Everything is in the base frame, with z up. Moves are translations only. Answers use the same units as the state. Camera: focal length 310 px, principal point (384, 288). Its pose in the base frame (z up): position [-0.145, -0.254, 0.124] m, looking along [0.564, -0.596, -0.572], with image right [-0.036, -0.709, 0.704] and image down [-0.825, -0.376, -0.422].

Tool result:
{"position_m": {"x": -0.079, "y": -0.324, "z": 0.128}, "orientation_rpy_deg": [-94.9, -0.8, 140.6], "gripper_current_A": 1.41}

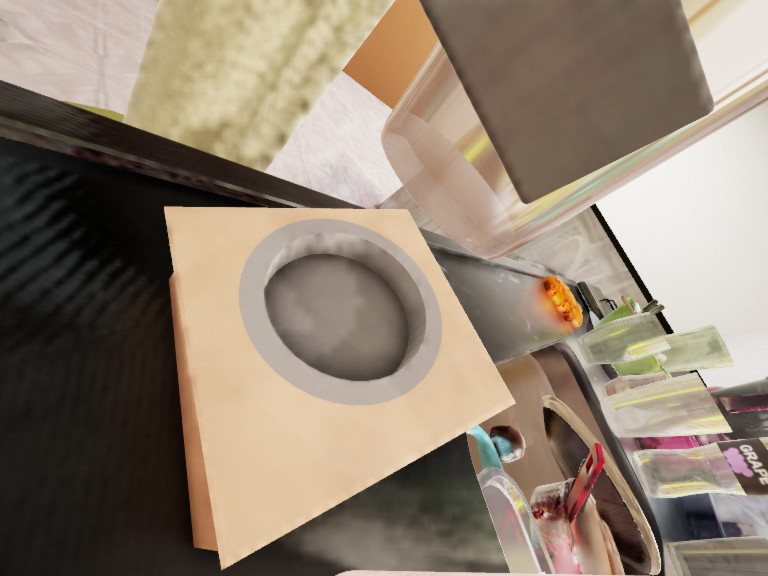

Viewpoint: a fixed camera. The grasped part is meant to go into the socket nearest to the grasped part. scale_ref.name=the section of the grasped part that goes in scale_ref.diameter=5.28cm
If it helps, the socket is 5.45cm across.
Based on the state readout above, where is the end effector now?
{"x": -0.079, "y": -0.324, "z": 0.128}
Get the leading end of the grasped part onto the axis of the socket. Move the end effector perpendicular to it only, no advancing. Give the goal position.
{"x": -0.100, "y": -0.309, "z": 0.122}
